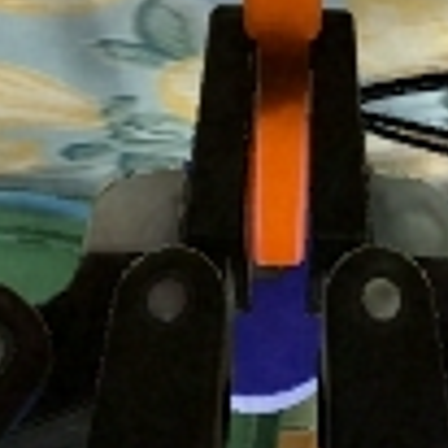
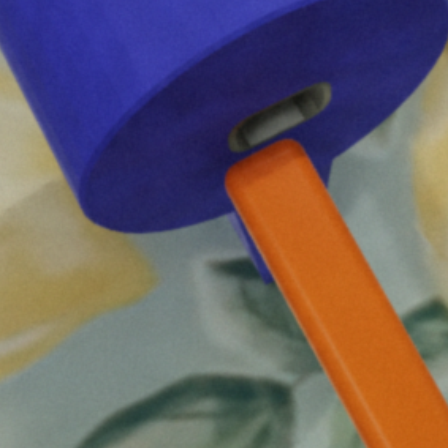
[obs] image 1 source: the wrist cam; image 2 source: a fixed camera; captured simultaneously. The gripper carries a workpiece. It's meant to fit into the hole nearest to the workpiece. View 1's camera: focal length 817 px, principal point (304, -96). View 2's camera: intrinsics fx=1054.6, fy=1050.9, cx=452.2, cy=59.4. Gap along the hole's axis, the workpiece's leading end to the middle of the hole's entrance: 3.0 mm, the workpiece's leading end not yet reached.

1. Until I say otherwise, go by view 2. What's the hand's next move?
Tilt the workpiece's tail end 9 deg nearer to the camera, pivoting on its leading end. Shift the workpiece 5.1 mm to the right and 0.8 mm further from the camera. Then slide it straight in.
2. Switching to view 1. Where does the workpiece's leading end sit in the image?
(278, 252)
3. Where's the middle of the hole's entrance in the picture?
(255, 255)
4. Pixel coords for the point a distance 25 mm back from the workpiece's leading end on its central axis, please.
(279, 203)
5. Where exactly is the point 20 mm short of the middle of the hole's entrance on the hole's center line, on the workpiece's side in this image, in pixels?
(253, 234)
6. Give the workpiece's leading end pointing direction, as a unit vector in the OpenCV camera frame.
[-0.03, 0.70, 0.72]
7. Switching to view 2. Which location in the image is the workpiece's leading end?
(256, 154)
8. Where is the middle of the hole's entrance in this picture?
(280, 117)
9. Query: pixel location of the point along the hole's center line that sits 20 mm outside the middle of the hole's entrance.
(356, 243)
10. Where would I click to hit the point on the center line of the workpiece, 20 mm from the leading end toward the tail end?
(331, 289)
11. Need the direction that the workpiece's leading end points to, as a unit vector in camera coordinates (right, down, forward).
[-0.51, -0.84, 0.18]
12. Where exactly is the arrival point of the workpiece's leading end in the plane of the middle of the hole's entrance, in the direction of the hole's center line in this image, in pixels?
(245, 135)
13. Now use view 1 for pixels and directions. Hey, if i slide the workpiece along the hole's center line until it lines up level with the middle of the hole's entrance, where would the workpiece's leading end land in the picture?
(278, 255)
